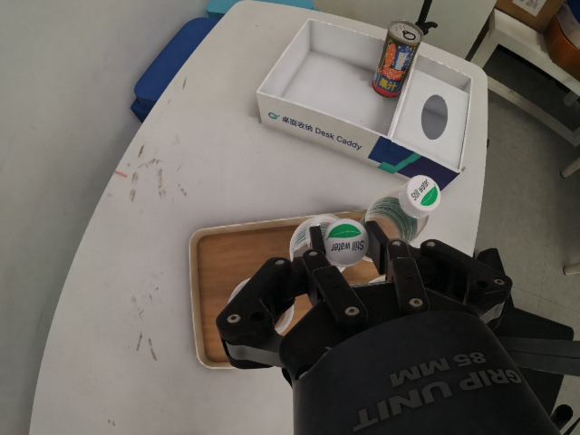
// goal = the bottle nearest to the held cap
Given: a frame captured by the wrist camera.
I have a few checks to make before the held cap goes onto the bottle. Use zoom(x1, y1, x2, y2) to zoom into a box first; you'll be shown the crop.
zoom(300, 190, 420, 310)
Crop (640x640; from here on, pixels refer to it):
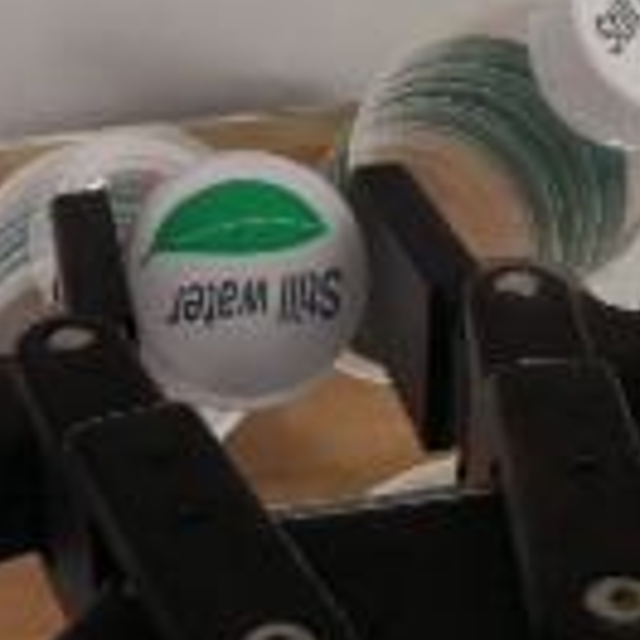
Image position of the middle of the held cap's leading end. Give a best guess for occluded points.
(233, 291)
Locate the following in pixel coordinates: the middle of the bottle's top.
(148, 212)
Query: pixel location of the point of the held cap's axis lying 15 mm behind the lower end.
(247, 271)
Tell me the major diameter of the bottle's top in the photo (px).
187 px
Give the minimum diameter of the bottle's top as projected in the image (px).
179 px
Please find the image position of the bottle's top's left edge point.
(54, 213)
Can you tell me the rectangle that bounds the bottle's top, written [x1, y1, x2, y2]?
[55, 123, 239, 304]
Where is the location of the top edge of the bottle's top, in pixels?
(145, 122)
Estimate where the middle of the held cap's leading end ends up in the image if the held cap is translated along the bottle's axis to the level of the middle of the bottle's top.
(230, 295)
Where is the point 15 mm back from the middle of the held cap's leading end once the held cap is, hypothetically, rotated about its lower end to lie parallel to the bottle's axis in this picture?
(250, 267)
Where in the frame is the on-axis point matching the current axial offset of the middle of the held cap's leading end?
(150, 206)
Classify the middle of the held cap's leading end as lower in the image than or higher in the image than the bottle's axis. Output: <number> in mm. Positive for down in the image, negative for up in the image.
11.7
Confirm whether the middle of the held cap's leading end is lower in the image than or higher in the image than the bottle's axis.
Lower
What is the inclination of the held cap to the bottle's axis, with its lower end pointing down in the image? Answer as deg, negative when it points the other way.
-2
